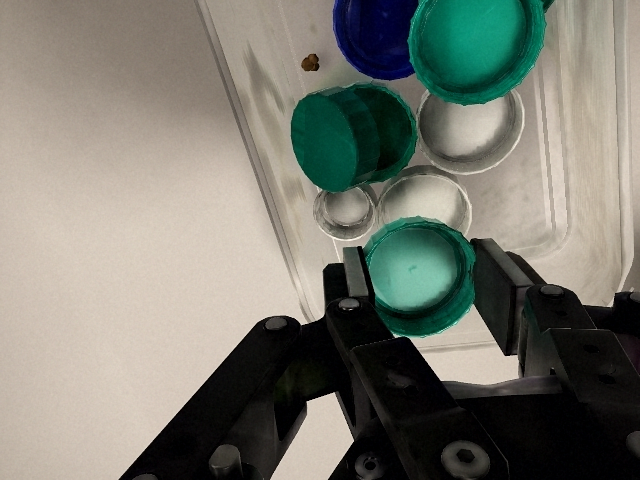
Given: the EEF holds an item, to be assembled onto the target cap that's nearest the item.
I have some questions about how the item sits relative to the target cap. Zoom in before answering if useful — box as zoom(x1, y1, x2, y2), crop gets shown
zoom(260, 90, 540, 370)
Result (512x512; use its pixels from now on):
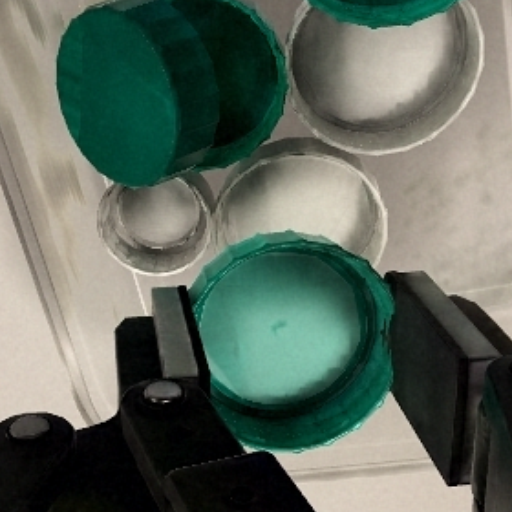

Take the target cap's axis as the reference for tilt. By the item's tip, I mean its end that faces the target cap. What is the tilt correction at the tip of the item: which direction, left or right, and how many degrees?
Right, 12°

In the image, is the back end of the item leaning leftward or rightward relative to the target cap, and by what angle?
Rightward, 12°

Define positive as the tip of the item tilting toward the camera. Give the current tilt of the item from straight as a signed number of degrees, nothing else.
-11

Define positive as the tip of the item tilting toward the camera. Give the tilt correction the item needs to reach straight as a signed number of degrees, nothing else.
11

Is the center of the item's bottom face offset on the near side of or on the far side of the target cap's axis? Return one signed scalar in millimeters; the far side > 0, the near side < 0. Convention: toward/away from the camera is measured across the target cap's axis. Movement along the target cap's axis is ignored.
+2.0

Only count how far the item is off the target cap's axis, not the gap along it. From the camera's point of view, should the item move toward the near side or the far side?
Toward the near side.

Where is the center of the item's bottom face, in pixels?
(279, 328)

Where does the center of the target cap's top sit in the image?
(298, 233)

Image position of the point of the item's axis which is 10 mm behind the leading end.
(289, 347)

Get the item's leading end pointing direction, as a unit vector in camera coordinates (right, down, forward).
[-0.01, -0.28, 0.96]

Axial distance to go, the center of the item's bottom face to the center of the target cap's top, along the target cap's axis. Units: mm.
39.7 mm

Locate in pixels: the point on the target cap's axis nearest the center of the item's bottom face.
(298, 319)

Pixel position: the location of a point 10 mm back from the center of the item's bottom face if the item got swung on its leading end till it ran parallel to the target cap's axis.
(278, 356)

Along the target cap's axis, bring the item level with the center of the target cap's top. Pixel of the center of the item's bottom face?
(281, 241)
